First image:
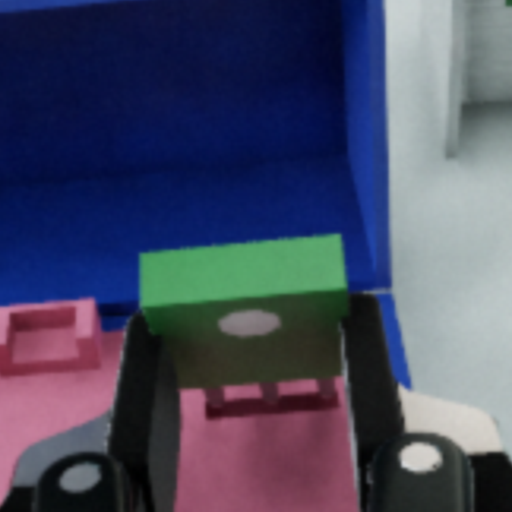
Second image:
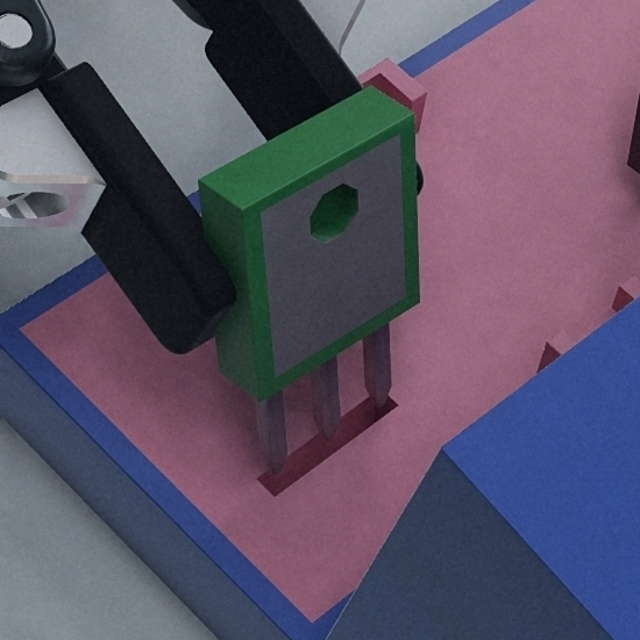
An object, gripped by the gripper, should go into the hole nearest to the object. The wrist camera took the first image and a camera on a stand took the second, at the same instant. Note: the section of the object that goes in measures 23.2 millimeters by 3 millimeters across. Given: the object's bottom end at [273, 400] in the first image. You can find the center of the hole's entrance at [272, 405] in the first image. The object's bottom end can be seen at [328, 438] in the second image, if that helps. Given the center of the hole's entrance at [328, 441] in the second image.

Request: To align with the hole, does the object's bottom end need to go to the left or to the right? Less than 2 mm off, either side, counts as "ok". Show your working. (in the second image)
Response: Bottom at [328, 438], hole at [328, 441]
Gap along the axis ≈ 1.4 mm
Pushed straight in, it lands at [327, 443]
Its miss has a component of 0.7 px to the left
Scale that way ≈ 6.83 px/mm
Offset = 0.7 / 6.83 = 0.1 mm
Answer: ok

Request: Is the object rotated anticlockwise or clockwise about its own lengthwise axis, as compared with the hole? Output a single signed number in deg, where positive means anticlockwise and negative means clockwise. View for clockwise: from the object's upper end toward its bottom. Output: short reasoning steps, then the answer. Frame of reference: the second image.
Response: Across its bottom, its midline runs from [271, 475] to [383, 402]
Matched to the hole, that would run from [272, 476] to [382, 401]
So it's rolled about 2° clockwise
Answer: -2

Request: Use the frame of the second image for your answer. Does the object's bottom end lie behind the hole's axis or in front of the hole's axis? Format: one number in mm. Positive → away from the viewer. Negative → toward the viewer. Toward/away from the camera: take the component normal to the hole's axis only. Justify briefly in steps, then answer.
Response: The second image: bottom at [328, 438], hole at [328, 441]
The first image: bottom at [273, 400], hole at [272, 405]
Let g be the gap along the axis, d the offset away from the second image's camera, and s the offset to the right in the second image
s ≈ -0.1 mm
In the second image it looks 0.5 mm out along the axis: 0.53 g + 0.85 d = 0.5
In the first image it looks 0.9 mm out along the axis: 0.58 g - 0.51 d + 0.63 s = 0.9
Solving: g = 1.4 mm, d = -0.3 mm
Answer: -0.3

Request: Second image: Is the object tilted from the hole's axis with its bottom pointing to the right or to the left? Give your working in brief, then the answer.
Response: Bottom at [328, 438]
50 mm back along its center line: [310, 168]
If it were straight, that would be at [365, 233]
The difference has a component of 67.3 px to the left
At about 7.72 px/mm, that's 67.3 / 7.72 = 8.7 mm
Its upper end leans asin(8.7 / 50) = 10° that way, so its bottom points to the right
Answer: right

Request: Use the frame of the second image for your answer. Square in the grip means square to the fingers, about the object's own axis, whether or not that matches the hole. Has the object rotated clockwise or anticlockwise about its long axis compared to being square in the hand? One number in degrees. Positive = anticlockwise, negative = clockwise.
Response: 1

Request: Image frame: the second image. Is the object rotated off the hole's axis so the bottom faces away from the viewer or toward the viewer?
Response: toward
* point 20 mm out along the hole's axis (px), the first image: [265, 335]
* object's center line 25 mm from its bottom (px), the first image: [260, 347]
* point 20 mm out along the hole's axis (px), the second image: [342, 366]
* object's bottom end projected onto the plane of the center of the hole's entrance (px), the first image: [273, 404]
